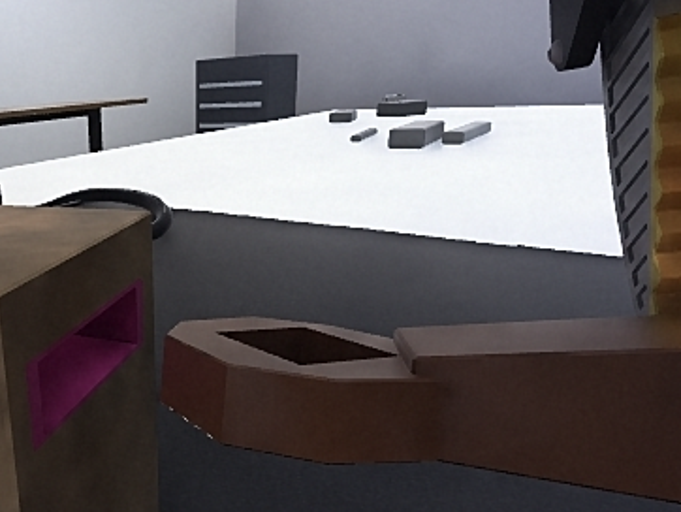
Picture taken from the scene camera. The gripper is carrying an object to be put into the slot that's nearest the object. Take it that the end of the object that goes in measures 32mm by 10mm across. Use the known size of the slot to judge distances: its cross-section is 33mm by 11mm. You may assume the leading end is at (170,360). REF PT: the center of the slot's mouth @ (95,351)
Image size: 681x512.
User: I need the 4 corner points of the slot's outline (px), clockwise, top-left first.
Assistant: (37,362), (136,286), (138,343), (44,436)
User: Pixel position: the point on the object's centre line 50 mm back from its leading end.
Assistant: (582,420)
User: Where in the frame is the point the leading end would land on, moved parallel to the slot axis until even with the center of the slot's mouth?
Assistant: (98,348)
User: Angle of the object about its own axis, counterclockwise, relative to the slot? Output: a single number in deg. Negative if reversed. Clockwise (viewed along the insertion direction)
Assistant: -11
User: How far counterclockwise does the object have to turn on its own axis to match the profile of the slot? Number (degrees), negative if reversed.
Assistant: +11
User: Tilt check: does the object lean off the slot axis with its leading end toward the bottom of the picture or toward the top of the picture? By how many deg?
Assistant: Down, 1°
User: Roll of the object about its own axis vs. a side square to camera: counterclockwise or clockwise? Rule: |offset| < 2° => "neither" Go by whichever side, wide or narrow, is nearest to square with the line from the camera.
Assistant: Counterclockwise
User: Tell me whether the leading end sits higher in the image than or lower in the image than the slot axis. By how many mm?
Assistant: Higher, 0.5 mm
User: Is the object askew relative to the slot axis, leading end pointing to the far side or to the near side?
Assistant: Near side
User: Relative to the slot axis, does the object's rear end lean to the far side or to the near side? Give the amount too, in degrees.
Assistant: Far side, 7°
